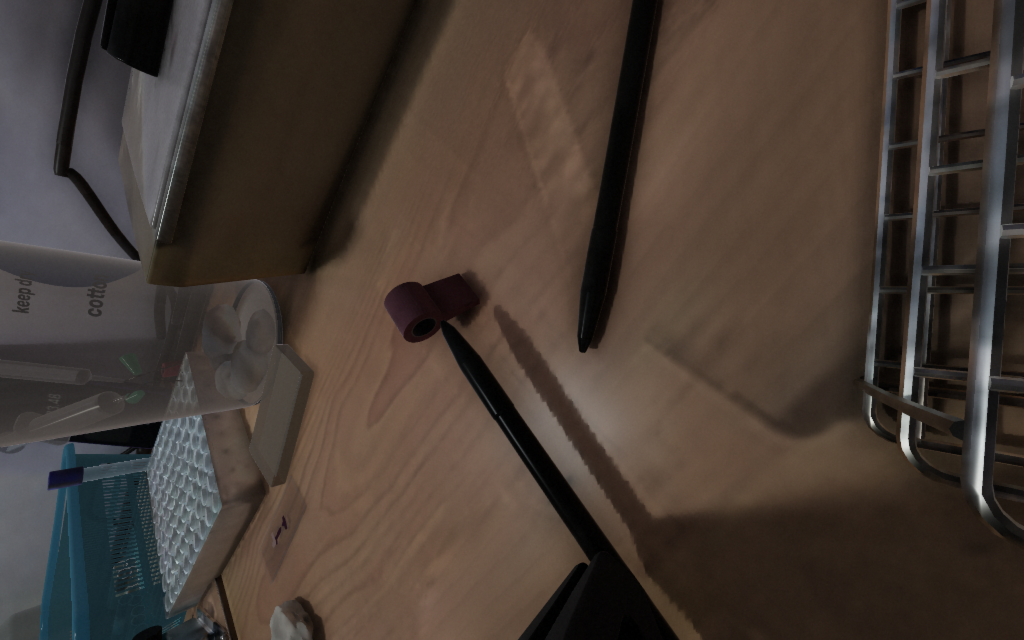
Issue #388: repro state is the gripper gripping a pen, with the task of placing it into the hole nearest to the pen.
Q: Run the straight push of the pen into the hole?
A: Not yet. Swing the pen's back end 5° closer to the camera, pivoting on its leading end. Move the pen 6.8 mm left and 4.3 mm farther from the camera. Then slide it straight in.
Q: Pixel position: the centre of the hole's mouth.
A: (424, 327)
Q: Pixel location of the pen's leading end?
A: (442, 321)
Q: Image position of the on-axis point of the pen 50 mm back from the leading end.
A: (519, 434)
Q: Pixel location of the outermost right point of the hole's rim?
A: (434, 320)
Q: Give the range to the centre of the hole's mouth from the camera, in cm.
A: 14.4 cm
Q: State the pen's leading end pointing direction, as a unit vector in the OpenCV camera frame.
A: [-0.58, -0.73, 0.37]
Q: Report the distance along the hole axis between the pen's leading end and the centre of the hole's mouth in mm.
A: 4.8 mm
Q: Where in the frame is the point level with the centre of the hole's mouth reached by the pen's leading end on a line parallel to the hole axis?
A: (435, 312)
